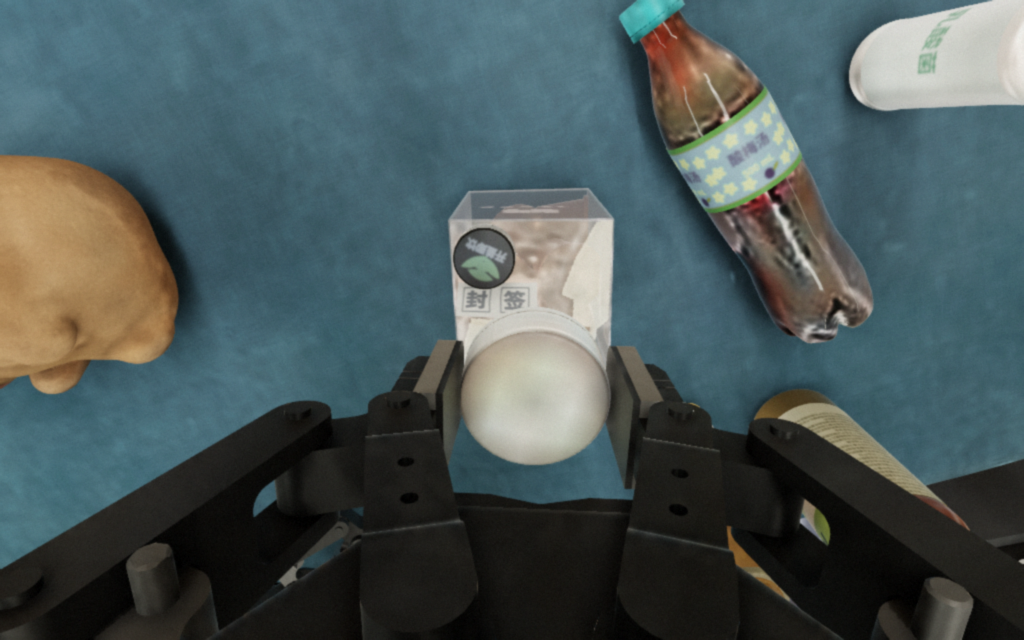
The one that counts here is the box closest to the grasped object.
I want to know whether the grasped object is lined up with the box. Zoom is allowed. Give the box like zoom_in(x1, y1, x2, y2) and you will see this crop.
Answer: zoom_in(310, 120, 720, 530)
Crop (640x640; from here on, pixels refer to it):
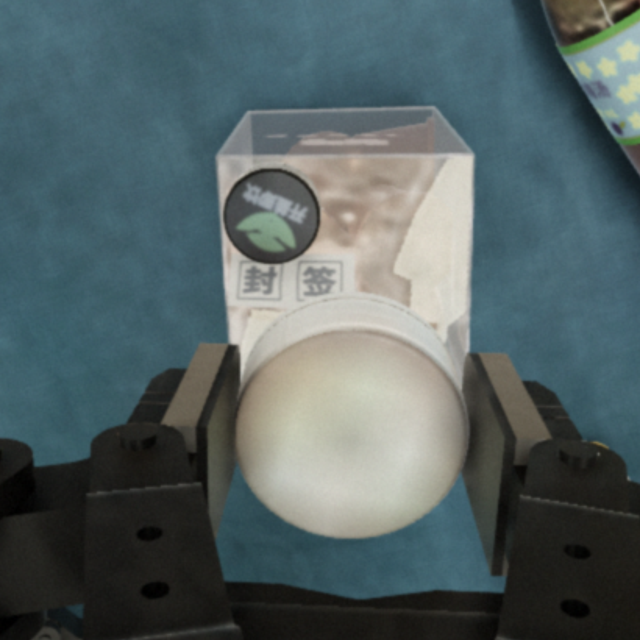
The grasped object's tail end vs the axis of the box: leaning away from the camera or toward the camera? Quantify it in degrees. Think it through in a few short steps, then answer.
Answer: If it were straight, the grasped object would be seen about 26° from end-on
It's seen about 25° from end-on
Its tail end leans 26 - 25 = 1° toward the camera, so its leading end points away from the camera
Answer: 1° toward
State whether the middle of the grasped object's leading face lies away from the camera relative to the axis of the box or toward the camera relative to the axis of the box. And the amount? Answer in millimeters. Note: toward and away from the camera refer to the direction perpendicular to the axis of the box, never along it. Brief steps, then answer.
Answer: Leading end at (348, 393), box at (347, 279)
Gap along the axis ≈ 119.6 mm
Pushed straight on, it lands at (340, 230)
Its miss has a component of 49.7 px toward the camera
Scale that way ≈ 2.98 px/mm
Offset = 49.7 / 2.98 = 16.7 mm
Answer: 16.7 mm toward
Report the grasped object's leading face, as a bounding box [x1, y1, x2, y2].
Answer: [241, 291, 456, 487]
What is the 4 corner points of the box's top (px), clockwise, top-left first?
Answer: (214, 155), (477, 148), (468, 391), (231, 396)
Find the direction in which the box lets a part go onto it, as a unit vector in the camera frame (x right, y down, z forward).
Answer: [0.01, -0.35, 0.94]
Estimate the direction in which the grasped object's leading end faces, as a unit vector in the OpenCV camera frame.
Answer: [0.02, -0.33, 0.94]
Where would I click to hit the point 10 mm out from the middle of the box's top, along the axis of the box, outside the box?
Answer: (348, 289)
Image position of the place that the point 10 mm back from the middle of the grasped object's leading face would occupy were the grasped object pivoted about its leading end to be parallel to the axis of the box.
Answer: (350, 418)
